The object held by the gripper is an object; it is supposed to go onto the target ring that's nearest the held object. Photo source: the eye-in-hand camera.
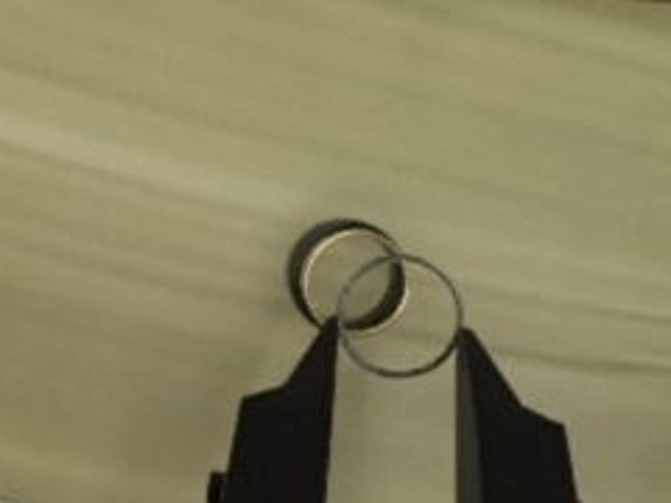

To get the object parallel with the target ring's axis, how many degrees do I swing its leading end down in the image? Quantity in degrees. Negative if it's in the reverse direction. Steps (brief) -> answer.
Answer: Leading end at [399, 316]
10 mm back along its center line: [402, 321]
If it were straight, that would be at [416, 327]
The difference has a component of 6.0 px up in the image
At about 6.09 px/mm, that's 6.0 / 6.09 = 1.0 mm
Its back end leans asin(1.0 / 10) = 6° that way, so its leading end points down in the image
So: -6
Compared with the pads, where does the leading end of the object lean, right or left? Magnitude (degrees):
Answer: Can't tell exactly from this view: probably between 37° left and 7° right. A closer look or another angle would help.
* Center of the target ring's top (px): [358, 284]
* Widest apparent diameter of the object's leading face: 127 px
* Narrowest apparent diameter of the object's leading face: 122 px
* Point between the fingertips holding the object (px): [398, 323]
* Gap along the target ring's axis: 32.0 mm
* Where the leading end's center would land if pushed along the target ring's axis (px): [357, 285]
